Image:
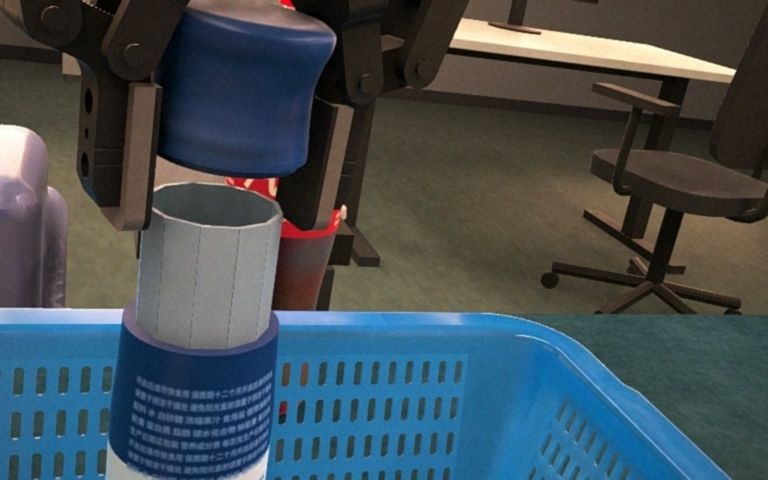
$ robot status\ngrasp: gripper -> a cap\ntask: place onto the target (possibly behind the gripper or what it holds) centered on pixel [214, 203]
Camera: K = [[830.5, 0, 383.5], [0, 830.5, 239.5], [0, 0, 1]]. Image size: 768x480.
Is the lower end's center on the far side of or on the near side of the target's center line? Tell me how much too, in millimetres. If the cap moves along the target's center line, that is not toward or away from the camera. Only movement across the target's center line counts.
Near side, 3 mm
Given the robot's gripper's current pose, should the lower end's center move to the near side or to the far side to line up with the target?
Far side
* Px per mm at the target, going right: 3.6
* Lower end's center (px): (223, 151)
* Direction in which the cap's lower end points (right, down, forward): [-0.22, 0.91, 0.36]
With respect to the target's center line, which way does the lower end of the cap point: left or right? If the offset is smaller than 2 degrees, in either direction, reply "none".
Left
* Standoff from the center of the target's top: 16 mm
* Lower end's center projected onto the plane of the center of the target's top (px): (217, 206)
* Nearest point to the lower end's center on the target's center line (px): (219, 148)
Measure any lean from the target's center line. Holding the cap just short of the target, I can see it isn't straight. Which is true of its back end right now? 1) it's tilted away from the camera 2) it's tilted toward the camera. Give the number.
2
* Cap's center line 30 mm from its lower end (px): (240, 42)
